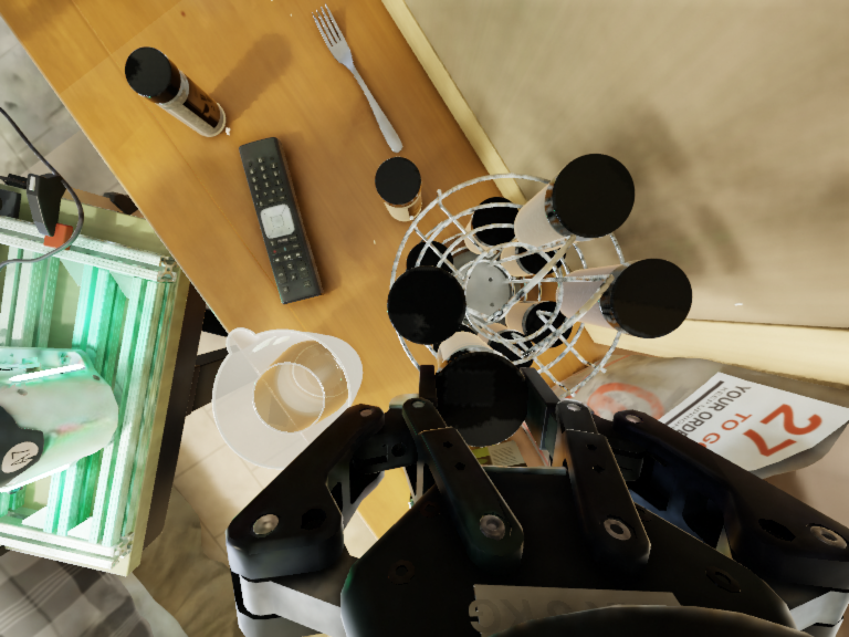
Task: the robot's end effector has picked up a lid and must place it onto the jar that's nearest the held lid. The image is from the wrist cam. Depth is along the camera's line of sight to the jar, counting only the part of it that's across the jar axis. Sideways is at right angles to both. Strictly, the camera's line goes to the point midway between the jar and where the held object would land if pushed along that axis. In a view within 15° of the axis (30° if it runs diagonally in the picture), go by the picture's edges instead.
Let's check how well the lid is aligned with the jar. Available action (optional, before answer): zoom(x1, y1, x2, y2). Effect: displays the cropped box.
zoom(400, 320, 560, 480)
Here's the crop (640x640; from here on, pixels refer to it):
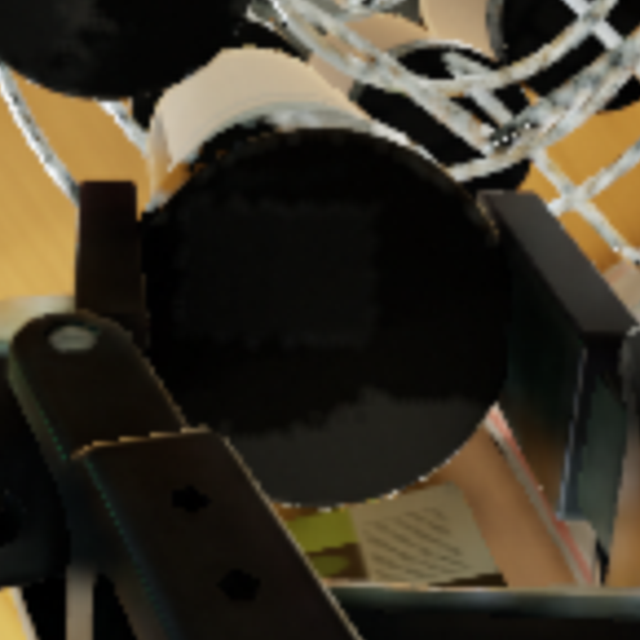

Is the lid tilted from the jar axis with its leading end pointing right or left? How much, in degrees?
0°

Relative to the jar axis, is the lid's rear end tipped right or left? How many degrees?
0°

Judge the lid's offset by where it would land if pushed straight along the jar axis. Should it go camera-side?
No.

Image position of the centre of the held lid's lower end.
[306, 289]

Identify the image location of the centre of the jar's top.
[296, 236]

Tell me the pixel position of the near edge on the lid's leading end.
[226, 128]

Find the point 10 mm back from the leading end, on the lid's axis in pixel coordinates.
[317, 315]

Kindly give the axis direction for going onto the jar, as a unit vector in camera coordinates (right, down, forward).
[0.01, -0.09, 1.00]

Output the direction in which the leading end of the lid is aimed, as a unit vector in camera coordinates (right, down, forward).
[0.02, -0.08, 1.00]

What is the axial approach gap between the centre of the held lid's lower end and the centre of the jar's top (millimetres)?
41.3

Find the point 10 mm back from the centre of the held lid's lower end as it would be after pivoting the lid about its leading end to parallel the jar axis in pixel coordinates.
[318, 315]
